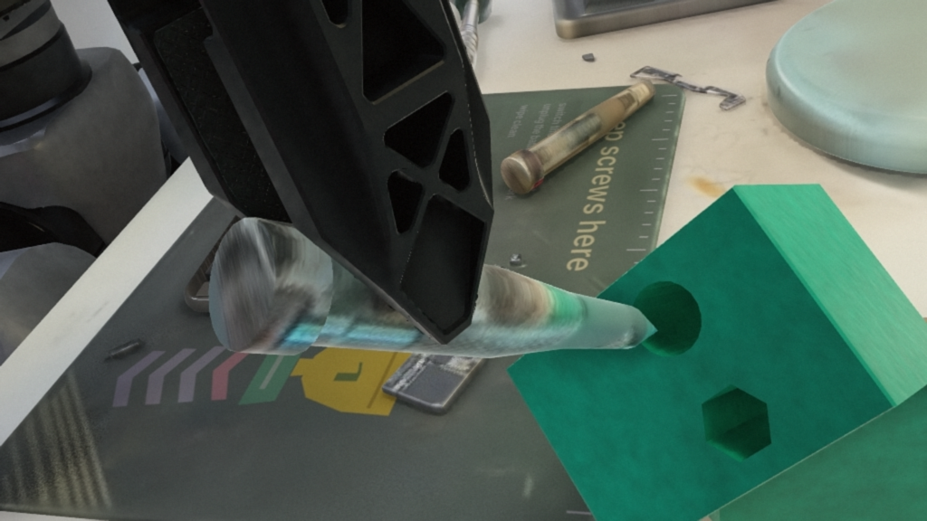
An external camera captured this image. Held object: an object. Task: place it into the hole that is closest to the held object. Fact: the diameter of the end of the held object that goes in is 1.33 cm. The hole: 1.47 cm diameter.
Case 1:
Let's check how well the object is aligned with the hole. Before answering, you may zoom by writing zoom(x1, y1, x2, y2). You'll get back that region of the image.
zoom(480, 170, 800, 490)
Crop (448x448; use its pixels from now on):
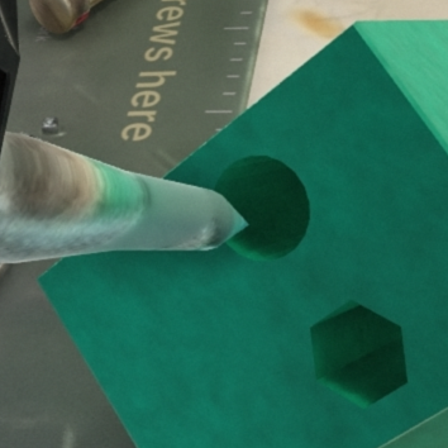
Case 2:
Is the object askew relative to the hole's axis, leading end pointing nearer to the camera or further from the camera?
Nearer
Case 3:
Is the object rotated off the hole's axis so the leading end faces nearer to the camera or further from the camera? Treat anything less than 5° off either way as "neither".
Nearer
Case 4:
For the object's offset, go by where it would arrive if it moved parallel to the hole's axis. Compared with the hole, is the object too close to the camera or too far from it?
Too far
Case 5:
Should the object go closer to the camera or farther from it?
Closer
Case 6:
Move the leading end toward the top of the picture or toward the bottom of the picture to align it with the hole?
Up
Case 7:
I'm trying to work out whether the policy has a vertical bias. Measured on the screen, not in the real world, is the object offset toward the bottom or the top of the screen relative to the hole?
Bottom
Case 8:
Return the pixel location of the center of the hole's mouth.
x=259, y=208
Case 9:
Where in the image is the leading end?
x=249, y=224
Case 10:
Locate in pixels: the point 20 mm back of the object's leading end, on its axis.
x=152, y=213
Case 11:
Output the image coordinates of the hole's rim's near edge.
x=307, y=195
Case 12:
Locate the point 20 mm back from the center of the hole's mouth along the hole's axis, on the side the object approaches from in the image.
x=189, y=226
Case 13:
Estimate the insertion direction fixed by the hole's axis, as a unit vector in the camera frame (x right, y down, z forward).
[0.61, -0.07, 0.79]
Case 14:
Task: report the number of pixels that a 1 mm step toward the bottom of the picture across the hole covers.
7.2
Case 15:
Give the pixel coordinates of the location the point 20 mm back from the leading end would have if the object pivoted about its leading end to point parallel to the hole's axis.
x=177, y=244
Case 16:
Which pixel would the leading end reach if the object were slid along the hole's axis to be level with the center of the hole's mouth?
x=258, y=221
